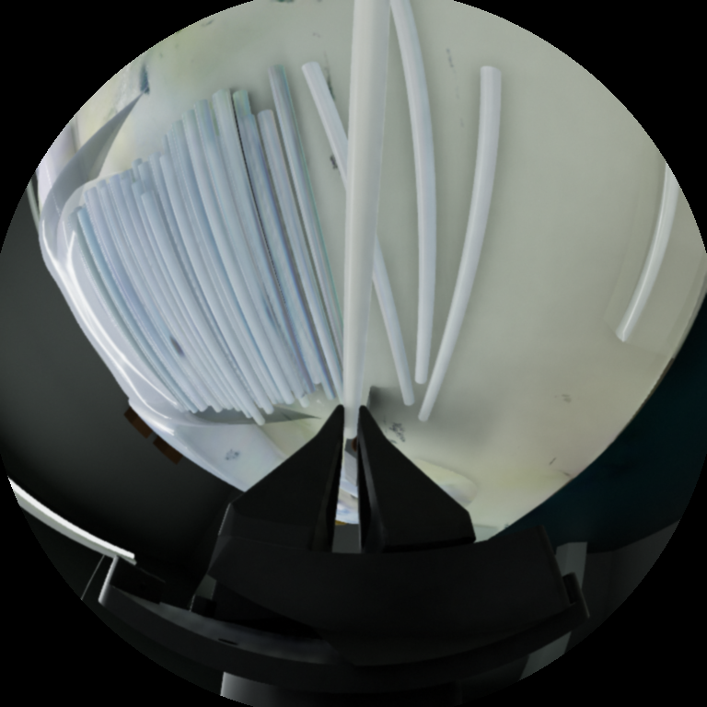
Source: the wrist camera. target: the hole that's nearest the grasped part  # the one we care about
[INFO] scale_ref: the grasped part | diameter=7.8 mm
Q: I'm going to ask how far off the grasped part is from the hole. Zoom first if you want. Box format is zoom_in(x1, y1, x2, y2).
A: zoom_in(290, 400, 390, 500)
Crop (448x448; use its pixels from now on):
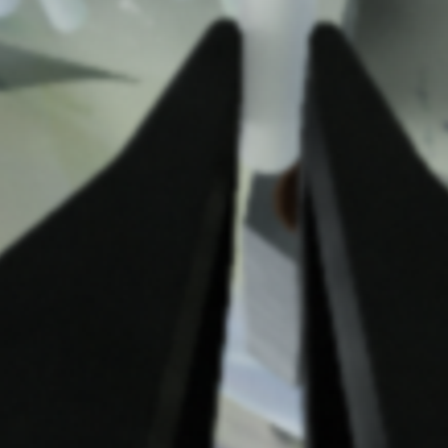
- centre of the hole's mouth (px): [318, 198]
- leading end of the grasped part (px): [268, 145]
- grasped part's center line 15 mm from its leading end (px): [272, 81]
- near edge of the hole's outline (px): [316, 236]
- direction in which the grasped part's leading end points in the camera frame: [-0.04, 0.71, 0.70]
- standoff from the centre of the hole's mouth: 26.2 mm
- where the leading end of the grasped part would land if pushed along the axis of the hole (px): [267, 233]
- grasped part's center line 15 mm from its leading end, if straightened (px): [270, 80]
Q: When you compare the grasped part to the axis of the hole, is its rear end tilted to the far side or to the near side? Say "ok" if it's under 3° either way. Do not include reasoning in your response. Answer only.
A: ok
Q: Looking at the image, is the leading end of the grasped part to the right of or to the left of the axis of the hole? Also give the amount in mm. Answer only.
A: 6.8 mm left
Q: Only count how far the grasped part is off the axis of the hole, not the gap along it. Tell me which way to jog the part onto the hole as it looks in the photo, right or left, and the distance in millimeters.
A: Right, 6.8 millimeters
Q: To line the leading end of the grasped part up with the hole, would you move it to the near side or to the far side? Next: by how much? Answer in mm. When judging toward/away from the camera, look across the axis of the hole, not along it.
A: 5.9 mm to the far side
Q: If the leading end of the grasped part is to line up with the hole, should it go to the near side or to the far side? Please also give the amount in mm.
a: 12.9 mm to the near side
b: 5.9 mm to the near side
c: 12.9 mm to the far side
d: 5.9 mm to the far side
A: d
